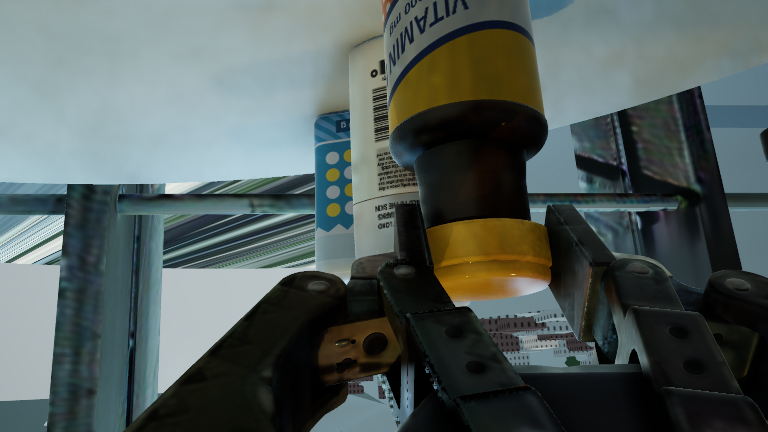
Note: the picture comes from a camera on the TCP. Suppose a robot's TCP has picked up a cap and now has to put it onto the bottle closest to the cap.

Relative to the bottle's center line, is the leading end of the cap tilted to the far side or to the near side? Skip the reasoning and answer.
far side

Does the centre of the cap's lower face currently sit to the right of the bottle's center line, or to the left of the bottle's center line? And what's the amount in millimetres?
right, 0.2 mm

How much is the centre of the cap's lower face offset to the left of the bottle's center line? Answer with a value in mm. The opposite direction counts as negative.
-0.2
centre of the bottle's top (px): (476, 230)
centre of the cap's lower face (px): (477, 238)
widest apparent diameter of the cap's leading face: 139 px
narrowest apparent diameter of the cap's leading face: 36 px
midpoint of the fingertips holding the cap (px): (479, 234)
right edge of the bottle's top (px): (532, 225)
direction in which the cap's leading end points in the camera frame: [-0.04, -0.95, 0.30]
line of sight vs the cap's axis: 75°
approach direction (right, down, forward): [-0.05, -0.96, 0.27]
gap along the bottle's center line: 2.3 mm
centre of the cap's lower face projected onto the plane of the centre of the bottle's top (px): (477, 231)
